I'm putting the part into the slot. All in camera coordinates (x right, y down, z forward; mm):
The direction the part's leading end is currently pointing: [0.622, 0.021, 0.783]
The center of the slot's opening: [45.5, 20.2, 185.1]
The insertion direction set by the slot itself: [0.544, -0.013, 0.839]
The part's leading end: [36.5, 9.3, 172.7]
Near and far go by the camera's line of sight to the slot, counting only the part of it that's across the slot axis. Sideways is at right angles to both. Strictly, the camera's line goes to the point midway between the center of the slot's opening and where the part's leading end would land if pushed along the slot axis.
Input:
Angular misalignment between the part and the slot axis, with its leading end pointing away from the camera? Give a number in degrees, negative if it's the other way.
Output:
-5

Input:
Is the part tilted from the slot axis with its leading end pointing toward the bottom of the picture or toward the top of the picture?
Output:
down

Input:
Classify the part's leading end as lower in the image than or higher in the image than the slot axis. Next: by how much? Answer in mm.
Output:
higher, 10.9 mm
